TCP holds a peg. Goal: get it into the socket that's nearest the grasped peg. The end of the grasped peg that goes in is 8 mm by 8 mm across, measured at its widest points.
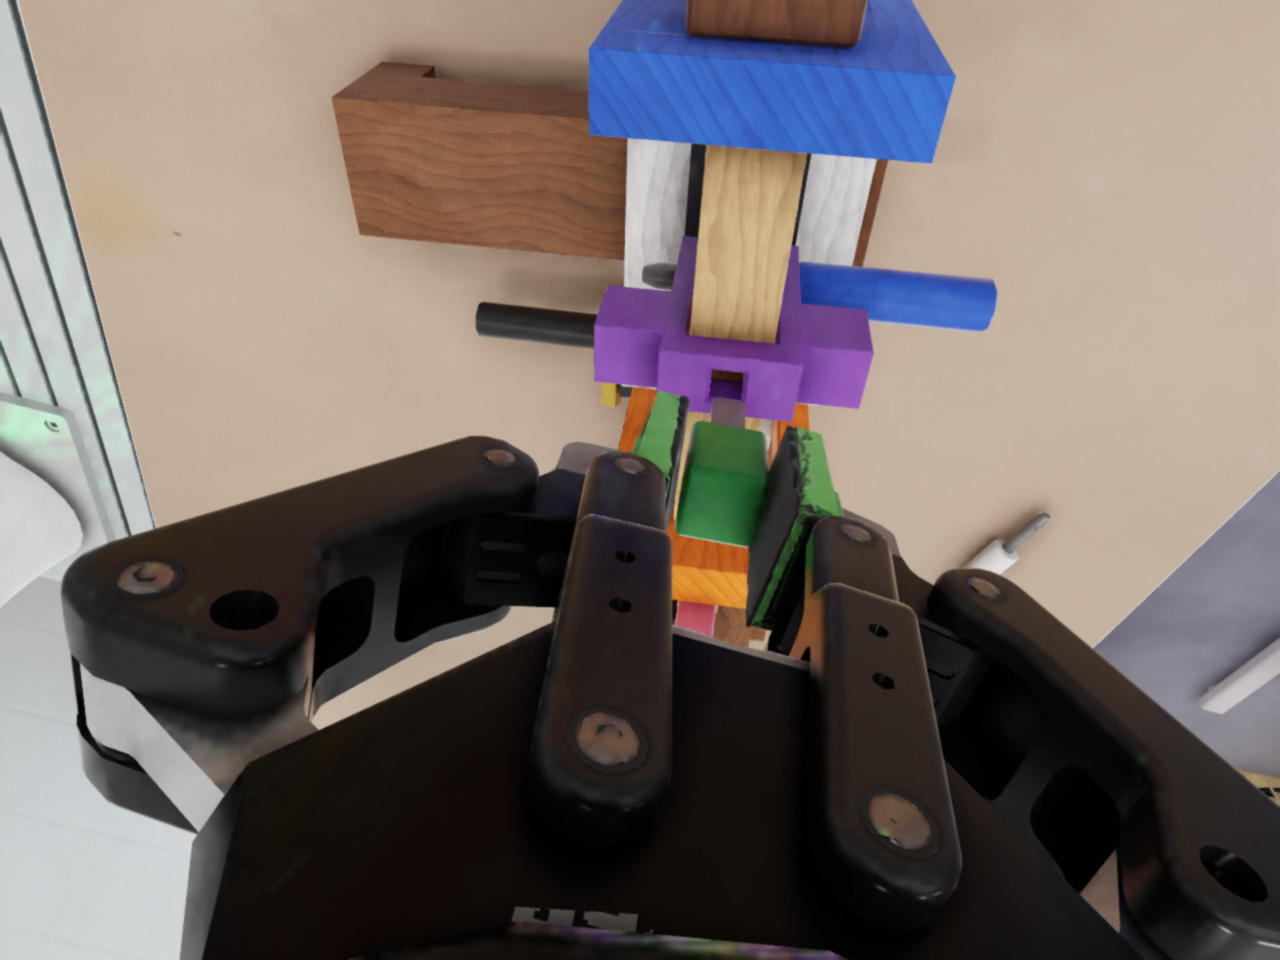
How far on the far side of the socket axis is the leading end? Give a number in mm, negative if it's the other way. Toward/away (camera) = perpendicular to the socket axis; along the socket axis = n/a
0

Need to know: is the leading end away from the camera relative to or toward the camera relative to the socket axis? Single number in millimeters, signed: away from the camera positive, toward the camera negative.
0

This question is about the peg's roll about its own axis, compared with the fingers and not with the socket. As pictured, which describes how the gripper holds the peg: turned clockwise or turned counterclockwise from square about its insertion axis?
It's held turned counterclockwise from square.

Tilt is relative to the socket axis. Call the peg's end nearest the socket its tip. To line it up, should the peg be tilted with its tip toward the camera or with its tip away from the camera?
Tilt it 14° with its tip toward the camera.

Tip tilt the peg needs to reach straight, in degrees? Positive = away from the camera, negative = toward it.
-14°

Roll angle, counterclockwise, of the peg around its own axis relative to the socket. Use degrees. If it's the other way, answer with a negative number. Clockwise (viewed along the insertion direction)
-4

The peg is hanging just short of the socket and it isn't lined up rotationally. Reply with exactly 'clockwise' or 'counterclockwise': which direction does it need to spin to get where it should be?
counterclockwise
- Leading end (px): (726, 408)
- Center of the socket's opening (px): (726, 387)
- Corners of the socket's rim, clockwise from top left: (710, 370), (747, 373), (742, 404), (706, 400)
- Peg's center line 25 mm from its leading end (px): (724, 450)
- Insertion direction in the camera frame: [0.13, -0.65, 0.75]
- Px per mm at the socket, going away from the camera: 3.3
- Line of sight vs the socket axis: 34 degrees
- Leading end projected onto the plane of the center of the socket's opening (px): (728, 388)
